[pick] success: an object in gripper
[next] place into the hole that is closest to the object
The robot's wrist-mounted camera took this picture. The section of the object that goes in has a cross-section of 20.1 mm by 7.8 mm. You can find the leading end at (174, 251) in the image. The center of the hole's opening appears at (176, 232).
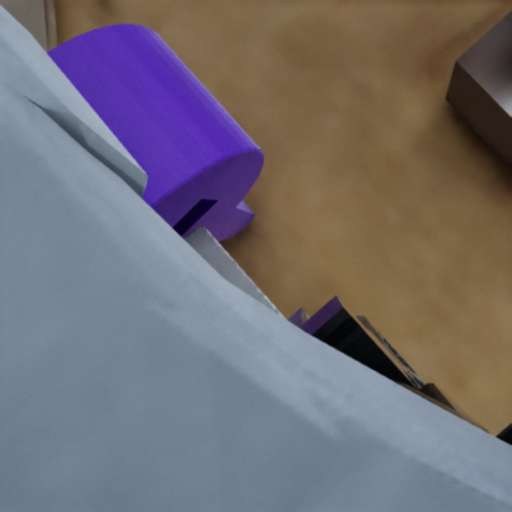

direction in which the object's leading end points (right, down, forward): [-0.65, -0.74, 0.18]
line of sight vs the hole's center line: 76°
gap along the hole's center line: 3 mm
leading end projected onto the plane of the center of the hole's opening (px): (167, 243)

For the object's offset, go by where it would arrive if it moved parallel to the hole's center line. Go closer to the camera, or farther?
Closer.

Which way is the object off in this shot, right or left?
It's off to the left.

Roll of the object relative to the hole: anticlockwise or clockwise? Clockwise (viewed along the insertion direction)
clockwise

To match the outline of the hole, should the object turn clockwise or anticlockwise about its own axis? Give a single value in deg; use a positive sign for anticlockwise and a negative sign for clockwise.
13

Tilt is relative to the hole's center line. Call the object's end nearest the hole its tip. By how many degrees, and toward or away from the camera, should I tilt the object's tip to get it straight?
4 degrees, toward the camera.

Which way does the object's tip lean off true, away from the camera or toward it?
Away
